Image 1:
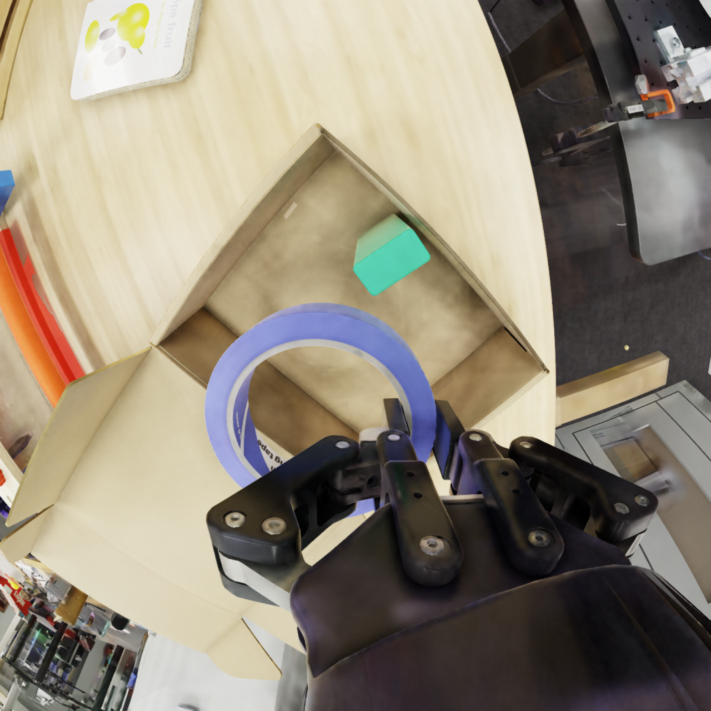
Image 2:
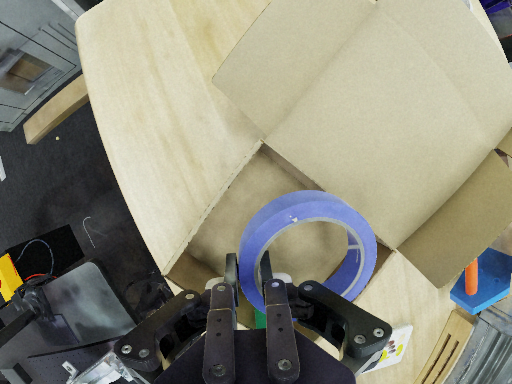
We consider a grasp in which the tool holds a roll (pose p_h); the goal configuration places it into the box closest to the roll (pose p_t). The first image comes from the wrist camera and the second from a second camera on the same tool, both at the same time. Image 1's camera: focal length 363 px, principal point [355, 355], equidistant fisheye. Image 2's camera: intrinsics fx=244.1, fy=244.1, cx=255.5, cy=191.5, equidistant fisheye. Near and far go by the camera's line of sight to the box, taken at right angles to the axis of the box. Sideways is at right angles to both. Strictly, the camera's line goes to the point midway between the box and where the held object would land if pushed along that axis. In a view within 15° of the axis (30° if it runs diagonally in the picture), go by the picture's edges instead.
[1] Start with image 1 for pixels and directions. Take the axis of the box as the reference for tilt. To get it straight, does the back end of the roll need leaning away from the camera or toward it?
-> Away from the camera

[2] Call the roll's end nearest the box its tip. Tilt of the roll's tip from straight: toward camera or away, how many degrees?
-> Away, 9°

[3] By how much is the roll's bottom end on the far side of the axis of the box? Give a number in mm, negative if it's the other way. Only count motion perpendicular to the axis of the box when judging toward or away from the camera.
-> 21

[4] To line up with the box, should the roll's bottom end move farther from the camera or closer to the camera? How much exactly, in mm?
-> Closer, 21 mm

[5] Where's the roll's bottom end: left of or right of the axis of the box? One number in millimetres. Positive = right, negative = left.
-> -8

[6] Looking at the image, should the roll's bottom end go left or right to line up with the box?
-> Right
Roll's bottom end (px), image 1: [322, 406]
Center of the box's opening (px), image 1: [347, 357]
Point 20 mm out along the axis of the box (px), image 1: [345, 376]
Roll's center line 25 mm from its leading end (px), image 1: [317, 431]
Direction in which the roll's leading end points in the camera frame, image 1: [0.00, -0.29, 0.96]
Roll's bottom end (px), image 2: [303, 252]
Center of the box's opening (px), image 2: [287, 268]
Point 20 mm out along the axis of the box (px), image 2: [292, 278]
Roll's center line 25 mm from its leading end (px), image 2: [311, 270]
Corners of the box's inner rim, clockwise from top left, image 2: [263, 141], [394, 250], [302, 353], [165, 275]
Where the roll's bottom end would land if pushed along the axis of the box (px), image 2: [299, 246]
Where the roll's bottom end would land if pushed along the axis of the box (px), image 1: [326, 389]

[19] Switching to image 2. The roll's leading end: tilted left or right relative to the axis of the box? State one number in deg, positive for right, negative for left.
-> 5

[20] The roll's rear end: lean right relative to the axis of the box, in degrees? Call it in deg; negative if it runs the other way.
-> -5
